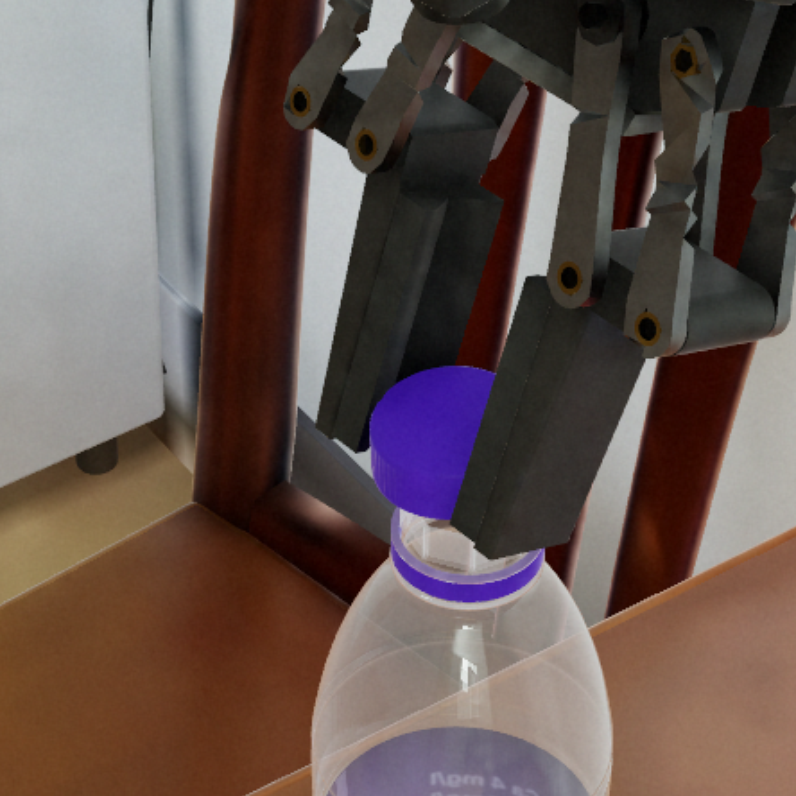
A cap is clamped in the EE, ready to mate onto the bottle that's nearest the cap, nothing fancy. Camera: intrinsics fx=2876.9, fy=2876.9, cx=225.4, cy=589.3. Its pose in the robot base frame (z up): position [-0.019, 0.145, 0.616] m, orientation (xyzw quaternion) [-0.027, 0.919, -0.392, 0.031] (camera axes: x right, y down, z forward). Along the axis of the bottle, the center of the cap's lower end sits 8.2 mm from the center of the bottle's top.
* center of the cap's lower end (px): x=454, y=461
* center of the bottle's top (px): x=469, y=495
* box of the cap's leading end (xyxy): [371, 404, 536, 520]
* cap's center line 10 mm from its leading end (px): x=450, y=425
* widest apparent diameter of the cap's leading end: 165 px
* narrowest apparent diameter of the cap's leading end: 115 px
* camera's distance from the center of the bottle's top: 57.7 cm
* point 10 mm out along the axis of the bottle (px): x=470, y=457
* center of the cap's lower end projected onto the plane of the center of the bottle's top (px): x=453, y=492
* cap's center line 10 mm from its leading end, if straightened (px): x=455, y=423
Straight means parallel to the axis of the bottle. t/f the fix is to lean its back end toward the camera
false
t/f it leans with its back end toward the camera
true
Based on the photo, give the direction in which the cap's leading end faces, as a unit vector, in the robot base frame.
[-0.09, -0.06, -0.99]
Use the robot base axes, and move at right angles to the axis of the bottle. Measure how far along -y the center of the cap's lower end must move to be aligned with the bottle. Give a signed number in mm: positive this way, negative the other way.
-0.7
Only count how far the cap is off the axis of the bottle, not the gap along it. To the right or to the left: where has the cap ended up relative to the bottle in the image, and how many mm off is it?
To the left, 3.2 mm
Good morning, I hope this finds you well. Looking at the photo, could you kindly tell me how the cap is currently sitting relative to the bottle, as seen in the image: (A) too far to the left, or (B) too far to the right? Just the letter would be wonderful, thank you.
A
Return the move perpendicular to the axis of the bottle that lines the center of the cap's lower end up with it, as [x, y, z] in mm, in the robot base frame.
[-3.2, 0.7, 0.0]
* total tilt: 6 deg
